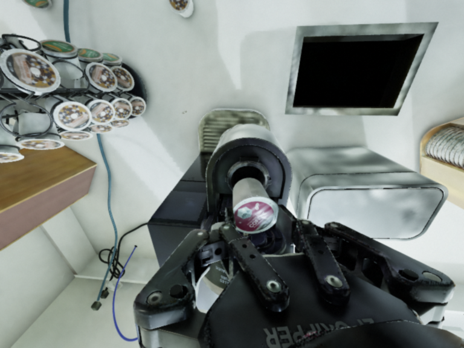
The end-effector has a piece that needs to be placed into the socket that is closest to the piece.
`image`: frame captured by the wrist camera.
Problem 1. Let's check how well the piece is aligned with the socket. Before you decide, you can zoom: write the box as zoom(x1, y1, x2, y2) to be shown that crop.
zoom(200, 140, 300, 240)
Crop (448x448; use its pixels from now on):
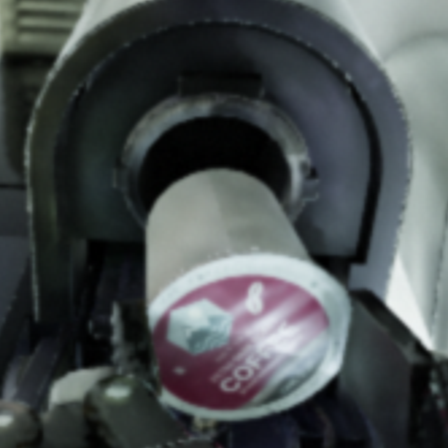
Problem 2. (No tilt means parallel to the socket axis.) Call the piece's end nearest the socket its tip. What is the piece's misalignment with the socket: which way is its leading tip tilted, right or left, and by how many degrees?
Left, 9.3 degrees
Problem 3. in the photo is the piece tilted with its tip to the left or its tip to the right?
left
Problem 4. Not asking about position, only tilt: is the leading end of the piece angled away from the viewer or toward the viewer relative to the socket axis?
toward
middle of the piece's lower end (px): (213, 225)
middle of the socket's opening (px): (214, 185)
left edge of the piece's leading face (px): (146, 231)
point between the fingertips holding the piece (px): (239, 329)
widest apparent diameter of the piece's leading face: 135 px
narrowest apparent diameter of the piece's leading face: 109 px
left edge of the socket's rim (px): (138, 184)
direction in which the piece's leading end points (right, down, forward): [-0.08, -0.50, 0.86]
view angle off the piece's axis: 36.8 degrees
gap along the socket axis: 22.7 mm
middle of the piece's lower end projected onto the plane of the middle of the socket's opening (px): (213, 184)
